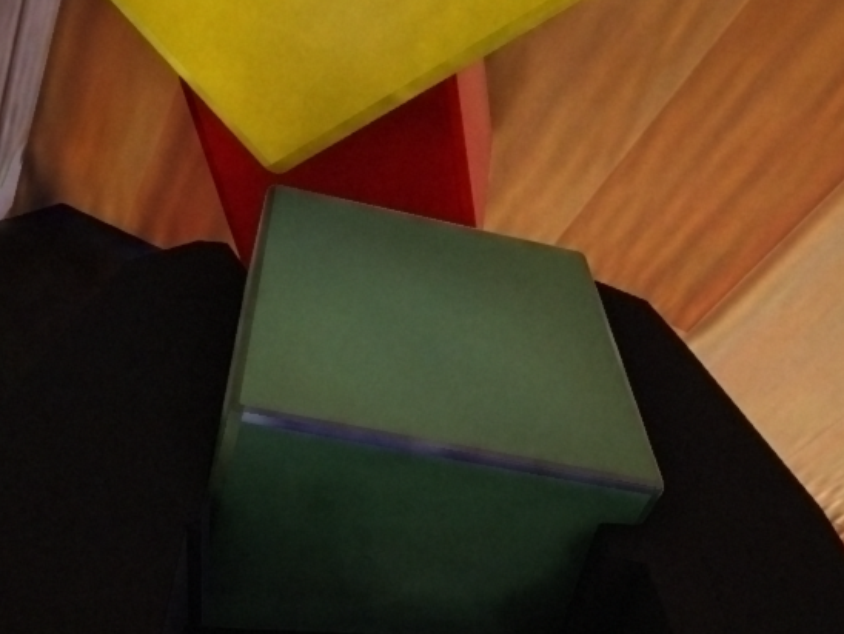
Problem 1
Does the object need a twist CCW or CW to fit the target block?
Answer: It needs a 24° twist CCW.
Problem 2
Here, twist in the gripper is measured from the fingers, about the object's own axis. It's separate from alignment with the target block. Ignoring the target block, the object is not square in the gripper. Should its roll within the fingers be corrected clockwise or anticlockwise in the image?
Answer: Anticlockwise
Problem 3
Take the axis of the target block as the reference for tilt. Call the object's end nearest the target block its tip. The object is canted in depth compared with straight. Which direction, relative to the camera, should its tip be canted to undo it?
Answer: Toward the camera
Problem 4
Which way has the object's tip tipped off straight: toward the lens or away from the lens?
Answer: Away from the lens, by 7°.
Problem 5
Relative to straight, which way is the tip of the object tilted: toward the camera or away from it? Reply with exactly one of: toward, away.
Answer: away
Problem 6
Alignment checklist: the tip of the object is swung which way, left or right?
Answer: left
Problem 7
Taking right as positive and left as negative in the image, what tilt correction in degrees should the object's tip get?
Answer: 7°
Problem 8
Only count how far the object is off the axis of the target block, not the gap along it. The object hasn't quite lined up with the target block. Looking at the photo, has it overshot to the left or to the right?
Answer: It has overshot to the right.
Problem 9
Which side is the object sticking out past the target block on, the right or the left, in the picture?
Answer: right
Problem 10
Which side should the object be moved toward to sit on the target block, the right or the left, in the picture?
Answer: left
